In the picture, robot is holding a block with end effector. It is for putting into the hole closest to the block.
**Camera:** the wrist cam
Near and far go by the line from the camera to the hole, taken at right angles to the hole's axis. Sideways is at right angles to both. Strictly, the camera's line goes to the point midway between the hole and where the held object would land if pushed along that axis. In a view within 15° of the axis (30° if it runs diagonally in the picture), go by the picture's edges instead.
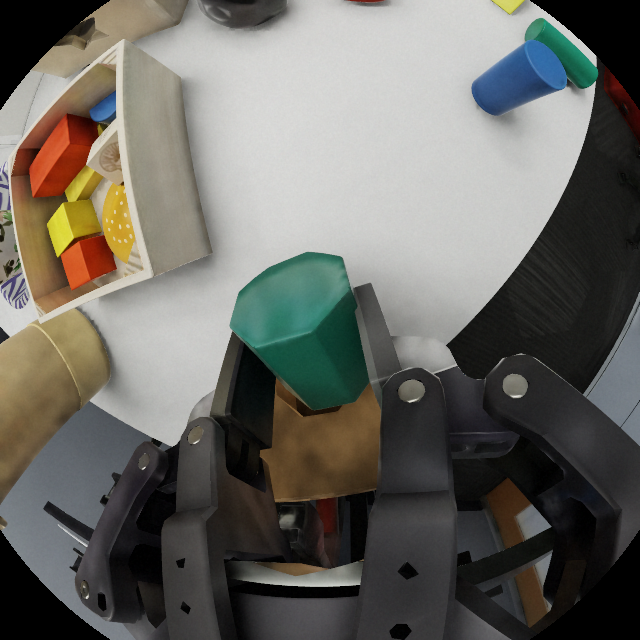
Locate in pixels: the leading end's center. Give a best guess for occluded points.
x=328, y=365

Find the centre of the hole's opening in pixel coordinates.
x=312, y=373

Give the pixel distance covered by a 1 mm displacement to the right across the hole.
2.2

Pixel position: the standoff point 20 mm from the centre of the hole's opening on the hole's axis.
x=296, y=352

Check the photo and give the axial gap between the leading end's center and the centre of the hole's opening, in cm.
1.19 cm

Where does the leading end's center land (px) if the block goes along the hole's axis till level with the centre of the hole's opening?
x=336, y=377

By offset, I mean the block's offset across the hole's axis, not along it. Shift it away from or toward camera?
Away

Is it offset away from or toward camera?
Toward

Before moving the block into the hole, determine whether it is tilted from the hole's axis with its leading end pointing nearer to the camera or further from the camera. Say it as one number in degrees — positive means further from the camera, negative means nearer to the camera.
-7

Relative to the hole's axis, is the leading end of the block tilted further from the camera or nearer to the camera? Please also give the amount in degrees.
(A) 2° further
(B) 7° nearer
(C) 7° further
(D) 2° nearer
B

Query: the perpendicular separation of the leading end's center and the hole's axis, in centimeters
1.13 cm
